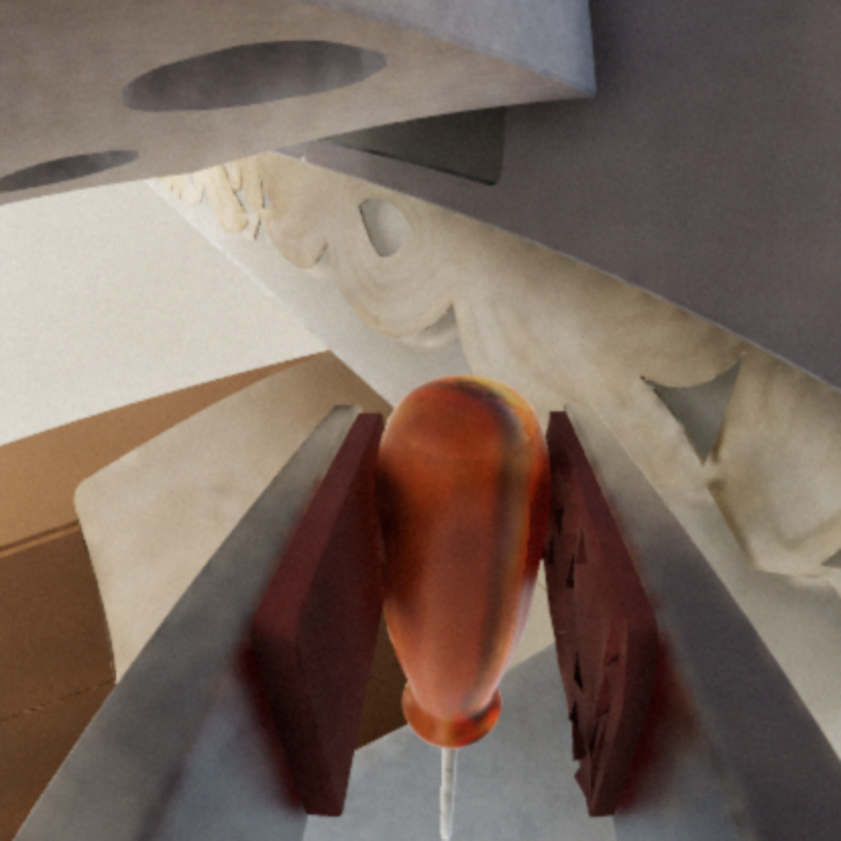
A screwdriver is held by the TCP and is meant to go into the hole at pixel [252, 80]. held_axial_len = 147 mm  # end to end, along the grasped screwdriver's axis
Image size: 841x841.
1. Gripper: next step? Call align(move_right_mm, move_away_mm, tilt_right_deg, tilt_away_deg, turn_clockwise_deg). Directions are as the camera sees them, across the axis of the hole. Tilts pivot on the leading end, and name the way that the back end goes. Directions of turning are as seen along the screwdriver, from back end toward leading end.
align(-16.9, -0.3, 4, -15, 0)
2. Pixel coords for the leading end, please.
[466, 394]
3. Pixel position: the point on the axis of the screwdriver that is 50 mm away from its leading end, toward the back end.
[453, 670]
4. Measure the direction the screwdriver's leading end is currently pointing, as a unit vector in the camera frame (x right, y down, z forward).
[0.05, -0.79, -0.61]
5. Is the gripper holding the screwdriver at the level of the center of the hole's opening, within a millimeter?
No
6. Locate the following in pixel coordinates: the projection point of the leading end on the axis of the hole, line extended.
[295, 418]
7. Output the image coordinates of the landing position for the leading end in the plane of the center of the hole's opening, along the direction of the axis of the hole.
[442, 61]
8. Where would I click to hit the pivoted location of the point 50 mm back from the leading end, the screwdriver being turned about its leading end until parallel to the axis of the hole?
[492, 733]
